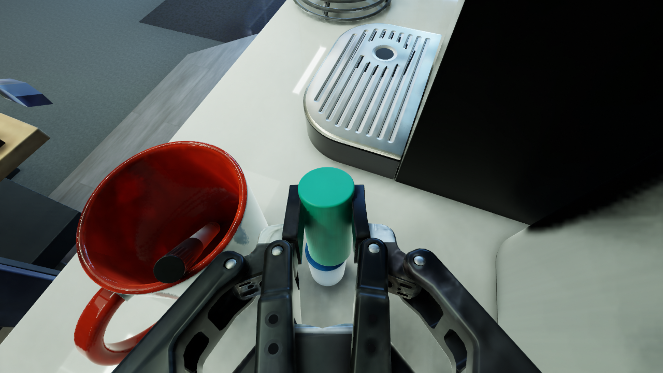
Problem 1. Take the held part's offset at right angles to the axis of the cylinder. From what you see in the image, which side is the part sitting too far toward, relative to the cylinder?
The right
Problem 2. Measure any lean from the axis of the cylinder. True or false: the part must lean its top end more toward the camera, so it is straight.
True
